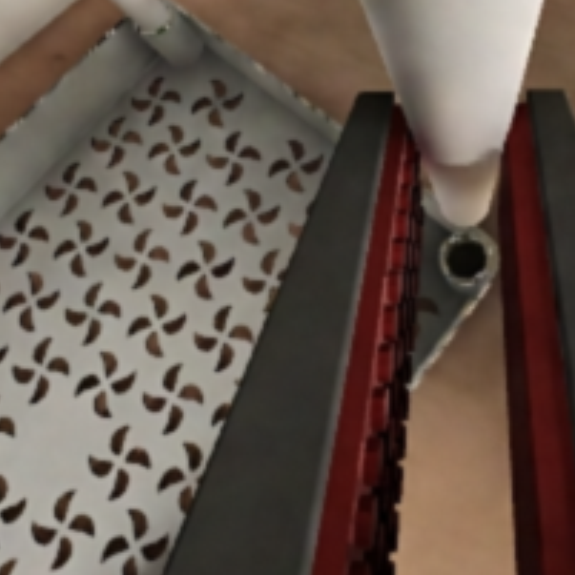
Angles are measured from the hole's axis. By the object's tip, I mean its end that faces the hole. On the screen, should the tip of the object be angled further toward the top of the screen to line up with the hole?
No
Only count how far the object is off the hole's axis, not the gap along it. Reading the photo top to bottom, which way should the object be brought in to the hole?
Toward the bottom
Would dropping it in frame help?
Yes
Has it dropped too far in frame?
No
